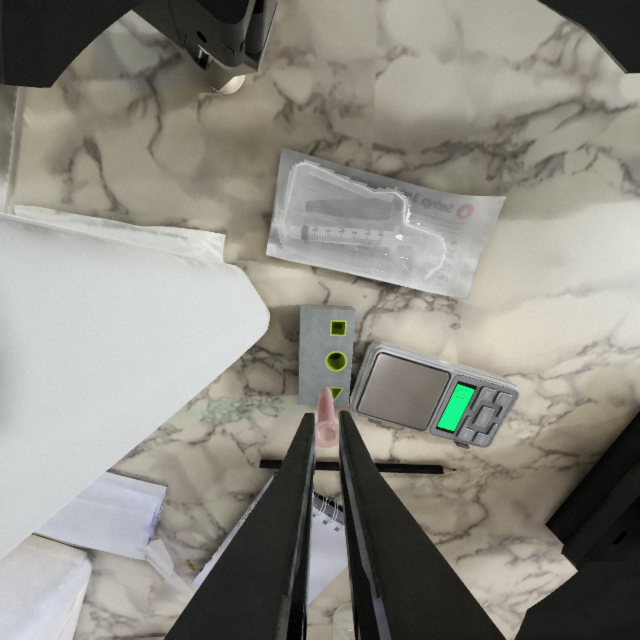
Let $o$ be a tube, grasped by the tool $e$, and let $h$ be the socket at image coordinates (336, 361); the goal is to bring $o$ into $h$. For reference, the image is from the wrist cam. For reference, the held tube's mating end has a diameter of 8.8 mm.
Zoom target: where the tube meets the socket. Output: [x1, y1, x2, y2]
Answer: [280, 300, 410, 430]
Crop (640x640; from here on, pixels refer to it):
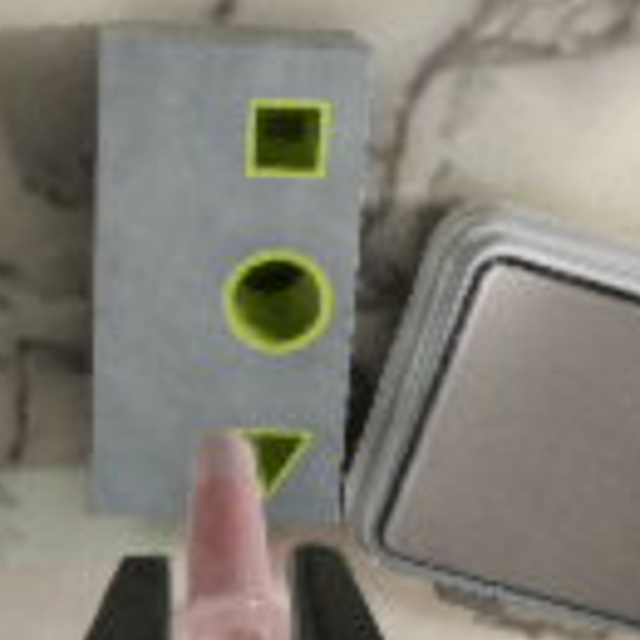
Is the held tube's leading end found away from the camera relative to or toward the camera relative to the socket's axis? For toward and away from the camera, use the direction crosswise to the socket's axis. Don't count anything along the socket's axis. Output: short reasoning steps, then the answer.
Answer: Leading end at (222, 455), socket at (277, 301)
Gap along the axis ≈ 15.2 mm
Pushed straight in, it lands at (220, 396)
Its miss has a component of 88.8 px away from the camera
Scale that way ≈ 6.54 px/mm
Offset = 88.8 / 6.54 = 13.6 mm
=> away
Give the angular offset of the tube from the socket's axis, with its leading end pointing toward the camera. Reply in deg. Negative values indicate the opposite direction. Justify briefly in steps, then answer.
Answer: Leading end at (222, 455)
20 mm back along its center line: (227, 569)
If it were straight, that would be at (226, 558)
The difference has a component of 11.5 px away from the camera
At about 8.28 px/mm, that's 11.5 / 8.28 = 1.4 mm
Its rear end leans asin(1.4 / 20) = 4° that way, so its leading end points toward the camera
=> 4
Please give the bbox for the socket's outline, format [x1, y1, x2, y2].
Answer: [232, 259, 321, 343]
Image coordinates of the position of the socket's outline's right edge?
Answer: (321, 297)
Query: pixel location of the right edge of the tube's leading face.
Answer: (253, 452)
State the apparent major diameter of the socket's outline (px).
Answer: 89
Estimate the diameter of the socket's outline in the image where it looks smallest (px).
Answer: 83
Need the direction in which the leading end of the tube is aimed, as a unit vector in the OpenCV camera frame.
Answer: [0.00, -0.25, 0.97]
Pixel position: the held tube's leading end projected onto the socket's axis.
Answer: (286, 350)
